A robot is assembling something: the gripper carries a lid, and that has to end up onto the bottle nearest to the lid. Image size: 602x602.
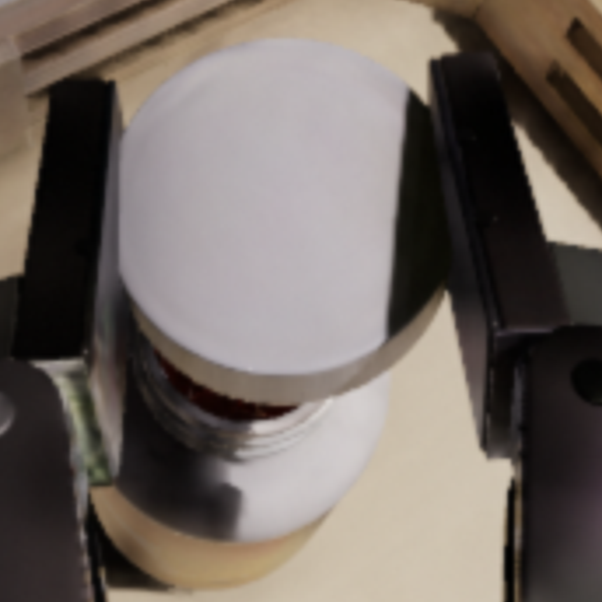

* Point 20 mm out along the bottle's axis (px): (259, 276)
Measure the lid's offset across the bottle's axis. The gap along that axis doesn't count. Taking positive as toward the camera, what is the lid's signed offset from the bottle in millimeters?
+6.5 mm
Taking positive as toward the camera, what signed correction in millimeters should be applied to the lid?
-6.5 mm
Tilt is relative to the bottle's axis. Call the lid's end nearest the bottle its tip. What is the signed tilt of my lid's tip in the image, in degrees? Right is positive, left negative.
8°
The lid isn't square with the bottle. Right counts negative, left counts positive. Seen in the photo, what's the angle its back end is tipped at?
8°
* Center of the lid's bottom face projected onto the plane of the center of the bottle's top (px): (245, 362)
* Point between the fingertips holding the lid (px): (278, 121)
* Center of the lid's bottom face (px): (284, 229)
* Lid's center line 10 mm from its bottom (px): (282, 195)
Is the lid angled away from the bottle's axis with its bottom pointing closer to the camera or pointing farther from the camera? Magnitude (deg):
Farther, 2°
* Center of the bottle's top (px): (247, 319)
